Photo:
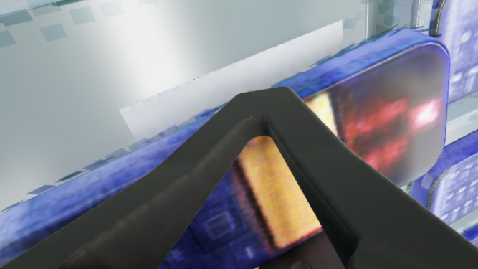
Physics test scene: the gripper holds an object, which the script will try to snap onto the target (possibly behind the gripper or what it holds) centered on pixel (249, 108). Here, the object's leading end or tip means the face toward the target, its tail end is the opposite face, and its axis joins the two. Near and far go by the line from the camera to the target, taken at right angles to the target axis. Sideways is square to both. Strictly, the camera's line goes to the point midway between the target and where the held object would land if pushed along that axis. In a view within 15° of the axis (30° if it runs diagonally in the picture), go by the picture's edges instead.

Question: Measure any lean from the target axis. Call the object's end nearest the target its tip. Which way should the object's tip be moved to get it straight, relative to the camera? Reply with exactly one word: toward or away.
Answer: toward
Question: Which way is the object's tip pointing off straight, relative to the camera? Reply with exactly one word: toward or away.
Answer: away
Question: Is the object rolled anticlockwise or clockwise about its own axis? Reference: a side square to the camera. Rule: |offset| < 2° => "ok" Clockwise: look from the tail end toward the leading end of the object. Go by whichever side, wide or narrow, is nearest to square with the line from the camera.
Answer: clockwise
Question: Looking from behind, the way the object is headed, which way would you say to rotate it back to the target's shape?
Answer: Clockwise.
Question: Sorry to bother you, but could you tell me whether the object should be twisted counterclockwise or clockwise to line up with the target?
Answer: Clockwise
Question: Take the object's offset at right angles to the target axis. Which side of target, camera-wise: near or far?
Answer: Far.
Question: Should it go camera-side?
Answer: Yes.
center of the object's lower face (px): (266, 157)
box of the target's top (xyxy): [117, 18, 347, 191]
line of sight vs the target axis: 39.9°
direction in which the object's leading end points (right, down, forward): [-0.40, -0.50, 0.77]
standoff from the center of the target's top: 17 mm
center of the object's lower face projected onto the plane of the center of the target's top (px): (245, 126)
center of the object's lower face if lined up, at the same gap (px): (271, 138)
